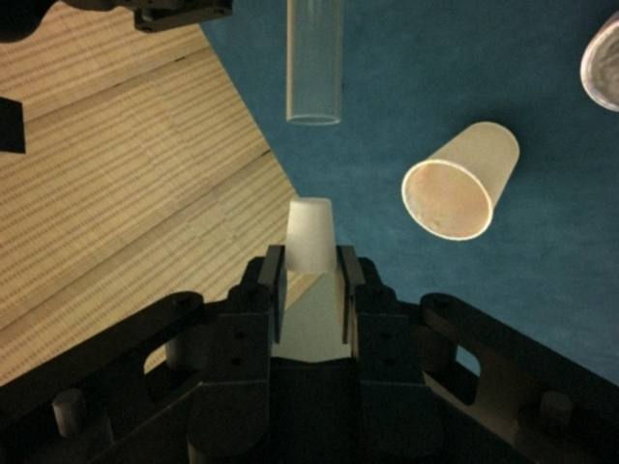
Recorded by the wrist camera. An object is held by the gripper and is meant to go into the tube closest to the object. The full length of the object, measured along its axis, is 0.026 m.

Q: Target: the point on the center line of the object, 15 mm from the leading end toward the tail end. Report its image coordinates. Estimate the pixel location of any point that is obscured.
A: [310, 238]
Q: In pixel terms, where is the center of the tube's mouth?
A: [313, 121]
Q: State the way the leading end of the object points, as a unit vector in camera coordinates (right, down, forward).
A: [0.01, -0.98, -0.19]
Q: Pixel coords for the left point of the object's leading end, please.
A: [290, 199]
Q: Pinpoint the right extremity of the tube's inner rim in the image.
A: [337, 121]
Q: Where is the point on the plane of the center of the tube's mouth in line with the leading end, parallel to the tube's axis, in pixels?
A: [312, 118]
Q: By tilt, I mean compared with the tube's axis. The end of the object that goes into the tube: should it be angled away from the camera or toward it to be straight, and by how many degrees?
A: Away from the camera, 4°
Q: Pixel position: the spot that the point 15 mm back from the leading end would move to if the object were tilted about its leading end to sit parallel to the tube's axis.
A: [310, 239]
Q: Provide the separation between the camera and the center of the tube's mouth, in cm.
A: 16.0 cm
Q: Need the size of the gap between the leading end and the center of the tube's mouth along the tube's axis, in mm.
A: 29.8
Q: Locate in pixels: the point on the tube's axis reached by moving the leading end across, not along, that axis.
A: [312, 198]
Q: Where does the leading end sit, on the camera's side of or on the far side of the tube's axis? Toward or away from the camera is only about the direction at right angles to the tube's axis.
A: camera's side
